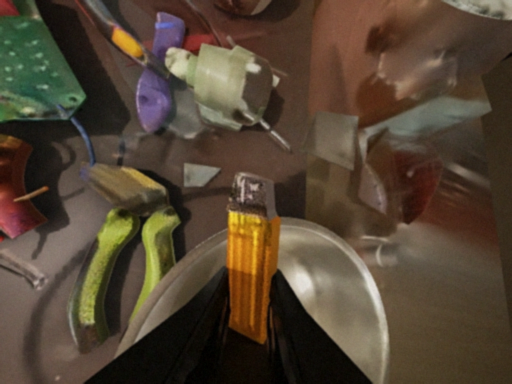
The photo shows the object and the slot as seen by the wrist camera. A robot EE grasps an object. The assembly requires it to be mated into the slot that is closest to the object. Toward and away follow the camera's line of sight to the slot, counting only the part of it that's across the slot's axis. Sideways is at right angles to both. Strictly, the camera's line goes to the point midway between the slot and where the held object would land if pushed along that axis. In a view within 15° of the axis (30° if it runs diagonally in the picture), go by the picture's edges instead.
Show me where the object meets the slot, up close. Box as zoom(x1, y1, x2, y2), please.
zoom(190, 124, 450, 384)
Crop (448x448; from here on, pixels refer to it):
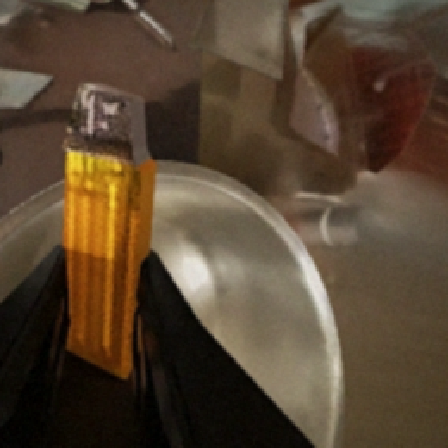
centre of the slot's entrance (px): (105, 357)
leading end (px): (98, 349)
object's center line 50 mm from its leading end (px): (112, 200)
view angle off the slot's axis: 39.1°
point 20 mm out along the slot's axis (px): (126, 310)
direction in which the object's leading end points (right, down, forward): [-0.09, 0.98, 0.16]
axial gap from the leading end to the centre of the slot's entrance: 3.0 mm
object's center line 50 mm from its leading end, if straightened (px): (153, 217)
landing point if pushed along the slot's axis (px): (95, 356)

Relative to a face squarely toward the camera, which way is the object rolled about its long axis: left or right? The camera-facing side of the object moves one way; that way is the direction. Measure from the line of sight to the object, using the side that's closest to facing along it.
left

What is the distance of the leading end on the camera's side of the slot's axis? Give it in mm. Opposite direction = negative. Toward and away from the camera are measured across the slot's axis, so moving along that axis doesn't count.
1.7

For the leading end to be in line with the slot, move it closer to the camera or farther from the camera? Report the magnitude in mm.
farther, 1.7 mm

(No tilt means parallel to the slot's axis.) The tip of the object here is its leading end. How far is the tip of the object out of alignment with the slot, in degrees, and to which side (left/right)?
14.4 degrees, right

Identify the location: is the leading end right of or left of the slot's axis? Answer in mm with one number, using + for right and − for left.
-2.9

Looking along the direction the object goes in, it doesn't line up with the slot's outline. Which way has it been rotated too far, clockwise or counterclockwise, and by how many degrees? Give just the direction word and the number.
clockwise 33.6

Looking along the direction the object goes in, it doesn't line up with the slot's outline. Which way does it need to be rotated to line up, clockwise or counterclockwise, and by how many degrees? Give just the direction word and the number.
counterclockwise 33.6

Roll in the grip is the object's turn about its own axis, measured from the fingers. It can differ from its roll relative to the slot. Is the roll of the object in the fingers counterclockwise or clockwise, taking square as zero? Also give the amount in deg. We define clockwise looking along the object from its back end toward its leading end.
clockwise, 25.7°
